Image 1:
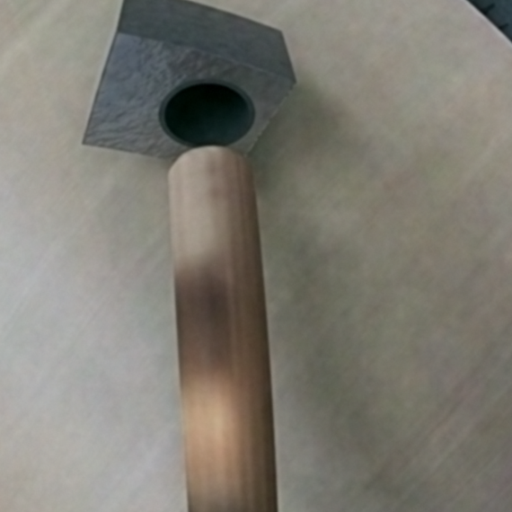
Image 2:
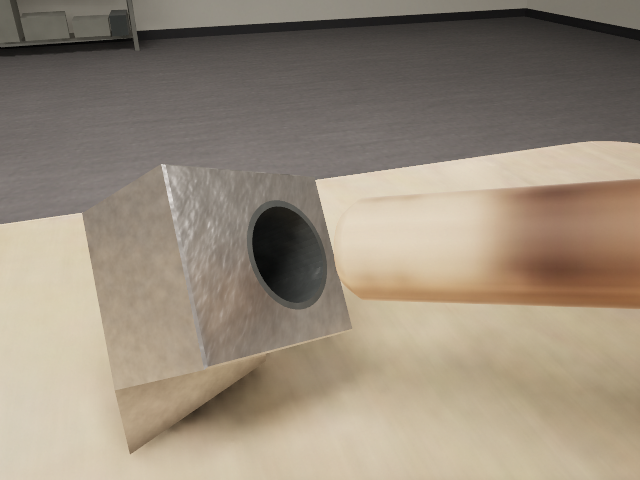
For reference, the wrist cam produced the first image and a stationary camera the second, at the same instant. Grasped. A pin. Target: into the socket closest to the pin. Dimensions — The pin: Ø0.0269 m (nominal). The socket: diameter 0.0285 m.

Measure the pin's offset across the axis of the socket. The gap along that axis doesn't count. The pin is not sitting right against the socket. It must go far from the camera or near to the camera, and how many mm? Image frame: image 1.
Near to the camera, by 5 mm.
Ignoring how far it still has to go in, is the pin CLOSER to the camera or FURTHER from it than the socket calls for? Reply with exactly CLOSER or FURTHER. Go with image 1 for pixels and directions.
FURTHER
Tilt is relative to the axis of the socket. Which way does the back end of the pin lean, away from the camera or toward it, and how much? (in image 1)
Away from the camera, 17 degrees.
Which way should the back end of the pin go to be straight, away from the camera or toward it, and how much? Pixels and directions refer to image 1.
Toward the camera, 17 degrees.
